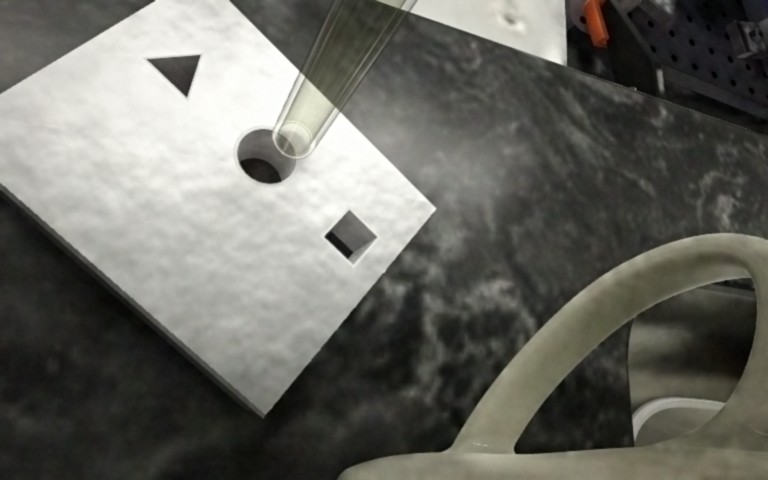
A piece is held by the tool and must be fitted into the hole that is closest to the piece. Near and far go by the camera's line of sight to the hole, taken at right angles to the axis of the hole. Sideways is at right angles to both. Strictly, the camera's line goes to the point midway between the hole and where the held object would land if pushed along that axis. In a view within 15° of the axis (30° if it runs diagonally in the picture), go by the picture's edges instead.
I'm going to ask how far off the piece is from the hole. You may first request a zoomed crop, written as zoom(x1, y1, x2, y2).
zoom(150, 60, 320, 230)
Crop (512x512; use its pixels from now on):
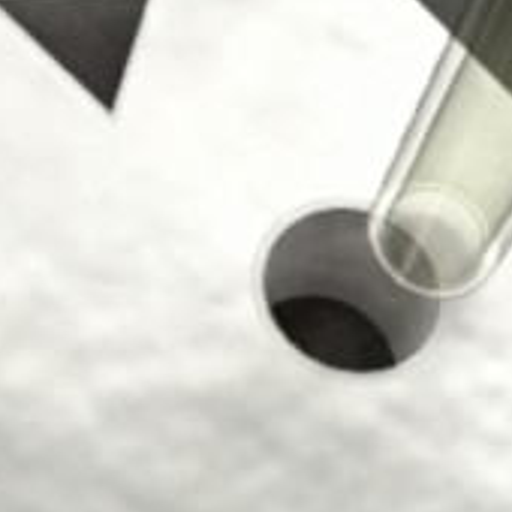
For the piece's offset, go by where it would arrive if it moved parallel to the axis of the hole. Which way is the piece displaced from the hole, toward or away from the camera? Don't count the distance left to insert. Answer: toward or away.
away
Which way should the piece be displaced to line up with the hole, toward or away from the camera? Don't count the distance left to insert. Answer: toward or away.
toward
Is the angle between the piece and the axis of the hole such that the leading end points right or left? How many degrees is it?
1 degree left
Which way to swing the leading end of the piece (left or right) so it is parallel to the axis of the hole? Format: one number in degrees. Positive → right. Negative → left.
1
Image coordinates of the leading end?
(433, 238)
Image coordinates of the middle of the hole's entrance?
(353, 289)
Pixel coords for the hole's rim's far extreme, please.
(388, 219)
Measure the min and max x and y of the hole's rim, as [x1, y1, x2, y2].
[262, 208, 440, 372]
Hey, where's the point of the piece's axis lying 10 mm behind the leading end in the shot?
(465, 181)
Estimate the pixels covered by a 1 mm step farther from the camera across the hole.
11.7
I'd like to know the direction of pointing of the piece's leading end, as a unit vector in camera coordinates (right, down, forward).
[-0.40, 0.23, 0.89]
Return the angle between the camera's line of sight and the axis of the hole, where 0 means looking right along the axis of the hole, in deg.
25
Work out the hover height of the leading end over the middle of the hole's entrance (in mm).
3.0
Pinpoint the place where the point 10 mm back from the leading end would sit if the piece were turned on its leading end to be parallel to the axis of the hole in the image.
(463, 180)
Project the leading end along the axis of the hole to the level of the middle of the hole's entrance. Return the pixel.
(424, 254)
